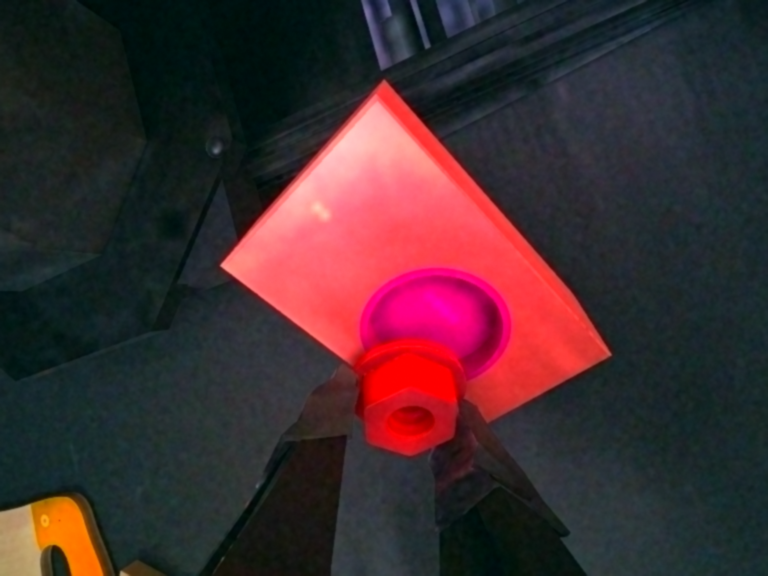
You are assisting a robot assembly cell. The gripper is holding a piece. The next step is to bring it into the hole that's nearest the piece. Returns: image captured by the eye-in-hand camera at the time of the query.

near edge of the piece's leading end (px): (403, 339)
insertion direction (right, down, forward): [0.05, -0.53, 0.85]
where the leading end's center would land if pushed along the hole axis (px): (406, 370)

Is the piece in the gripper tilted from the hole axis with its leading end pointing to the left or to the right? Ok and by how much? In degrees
left, 6 degrees
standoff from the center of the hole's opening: 6 mm
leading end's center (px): (405, 385)
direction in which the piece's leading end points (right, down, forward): [-0.05, -0.52, 0.85]

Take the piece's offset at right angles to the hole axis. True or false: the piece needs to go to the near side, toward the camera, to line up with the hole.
True

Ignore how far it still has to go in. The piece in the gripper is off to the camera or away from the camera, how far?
Away from the camera, 14 mm.

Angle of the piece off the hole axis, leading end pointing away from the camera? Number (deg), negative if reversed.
0

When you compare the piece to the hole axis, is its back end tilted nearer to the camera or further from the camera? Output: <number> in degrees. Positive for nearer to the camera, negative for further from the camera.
0
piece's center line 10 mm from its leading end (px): (409, 412)

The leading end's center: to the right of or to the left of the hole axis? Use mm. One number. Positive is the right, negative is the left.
-9

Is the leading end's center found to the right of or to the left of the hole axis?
left
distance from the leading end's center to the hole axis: 17 mm
